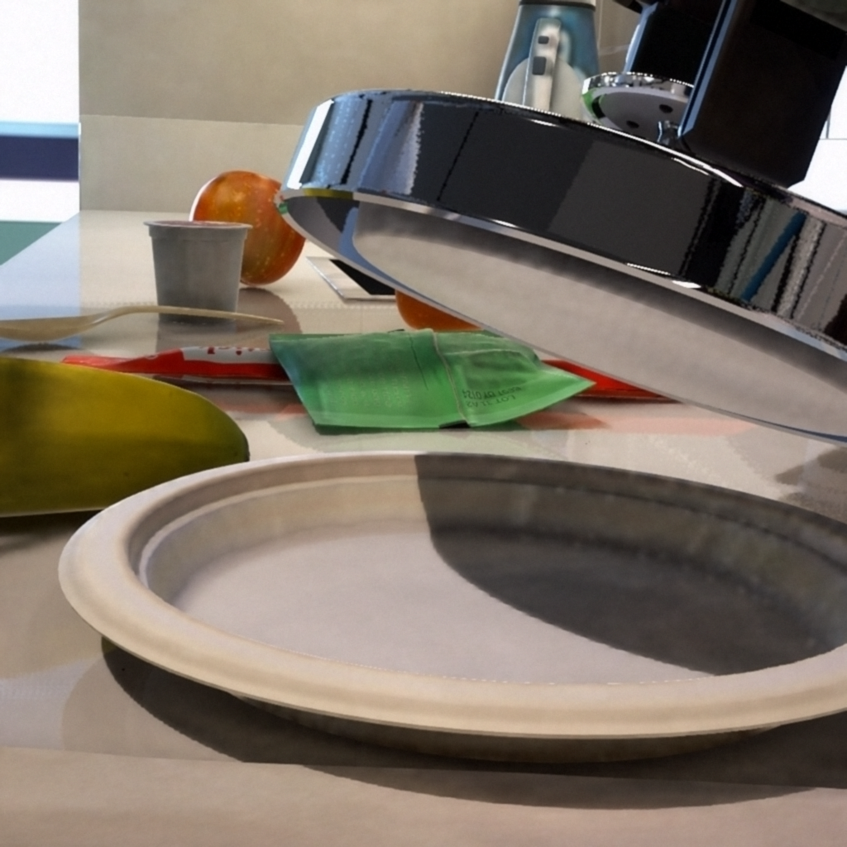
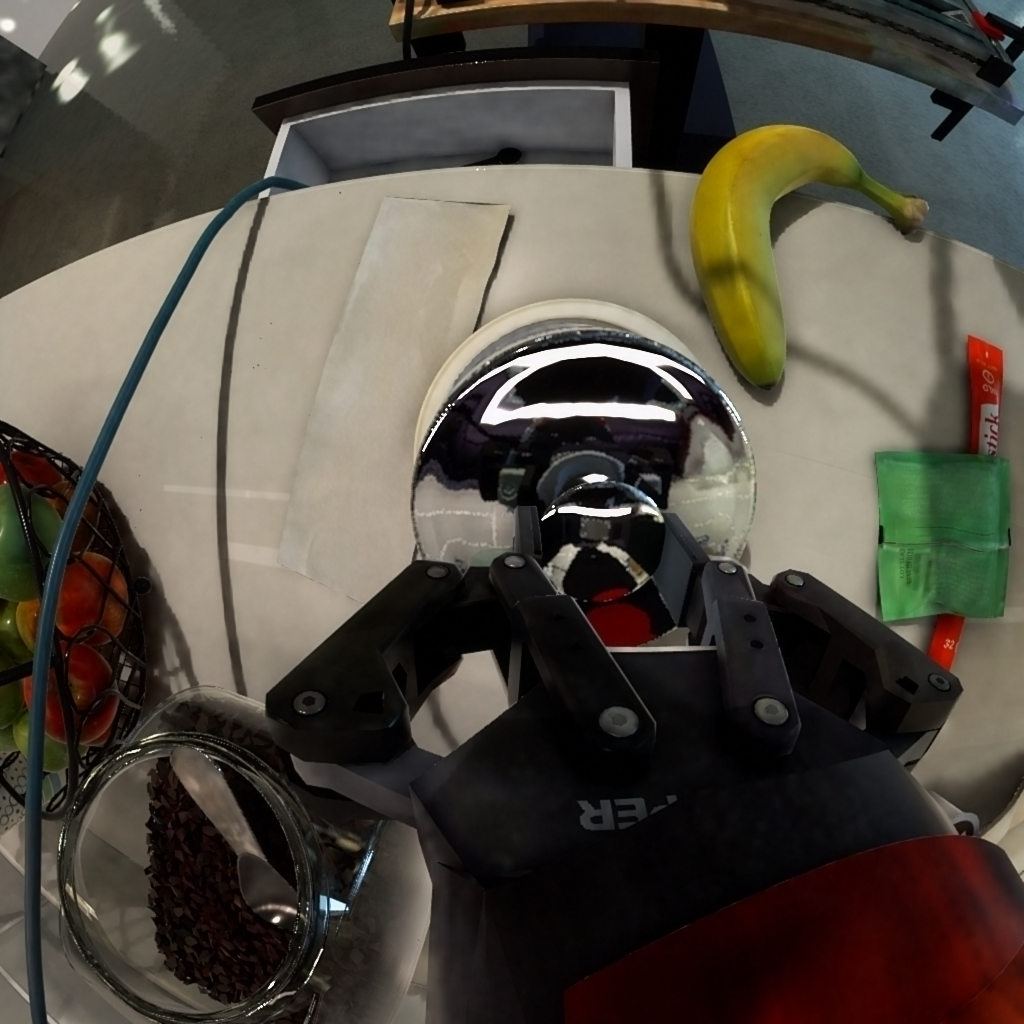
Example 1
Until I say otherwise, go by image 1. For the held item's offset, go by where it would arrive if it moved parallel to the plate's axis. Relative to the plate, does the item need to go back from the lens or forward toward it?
Forward toward the lens, 13.0 mm.
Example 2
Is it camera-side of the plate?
No.
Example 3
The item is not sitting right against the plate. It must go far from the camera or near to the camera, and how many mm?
Near to the camera, by 13.0 mm.
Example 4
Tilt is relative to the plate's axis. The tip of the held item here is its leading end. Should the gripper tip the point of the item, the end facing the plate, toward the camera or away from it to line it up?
Away from it
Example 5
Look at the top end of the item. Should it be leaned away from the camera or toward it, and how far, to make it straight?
Toward the camera, 15 degrees
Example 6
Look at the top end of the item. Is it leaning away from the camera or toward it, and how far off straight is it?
Away from the camera, 15 degrees
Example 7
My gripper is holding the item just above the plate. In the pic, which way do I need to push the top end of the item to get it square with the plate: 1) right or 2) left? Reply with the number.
2
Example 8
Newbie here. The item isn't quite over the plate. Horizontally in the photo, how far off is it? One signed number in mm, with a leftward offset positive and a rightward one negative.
-17.6 mm
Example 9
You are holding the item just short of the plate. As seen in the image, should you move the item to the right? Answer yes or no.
No
